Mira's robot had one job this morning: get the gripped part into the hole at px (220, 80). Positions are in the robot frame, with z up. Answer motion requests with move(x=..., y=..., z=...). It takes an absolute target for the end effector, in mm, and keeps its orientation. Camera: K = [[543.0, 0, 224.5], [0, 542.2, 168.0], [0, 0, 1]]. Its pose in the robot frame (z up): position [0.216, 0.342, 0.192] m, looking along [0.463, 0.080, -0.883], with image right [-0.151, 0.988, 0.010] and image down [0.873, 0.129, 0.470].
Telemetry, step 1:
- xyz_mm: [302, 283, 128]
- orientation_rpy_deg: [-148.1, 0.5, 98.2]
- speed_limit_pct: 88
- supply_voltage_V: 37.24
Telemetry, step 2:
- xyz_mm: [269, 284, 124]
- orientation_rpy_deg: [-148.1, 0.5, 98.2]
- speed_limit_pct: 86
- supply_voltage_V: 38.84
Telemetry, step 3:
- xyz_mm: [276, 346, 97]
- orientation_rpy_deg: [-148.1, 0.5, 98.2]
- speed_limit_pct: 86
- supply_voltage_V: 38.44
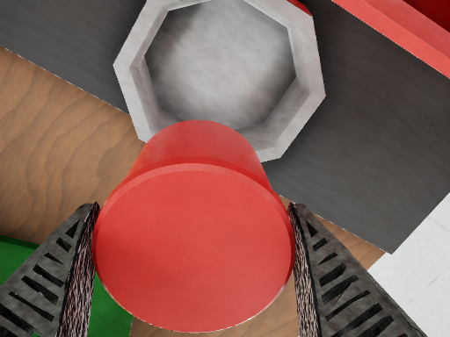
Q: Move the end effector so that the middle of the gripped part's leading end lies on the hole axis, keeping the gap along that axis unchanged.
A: move(x=257, y=349, z=97)

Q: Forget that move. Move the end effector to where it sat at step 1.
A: move(x=302, y=283, z=128)

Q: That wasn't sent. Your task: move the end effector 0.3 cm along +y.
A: move(x=276, y=349, z=97)
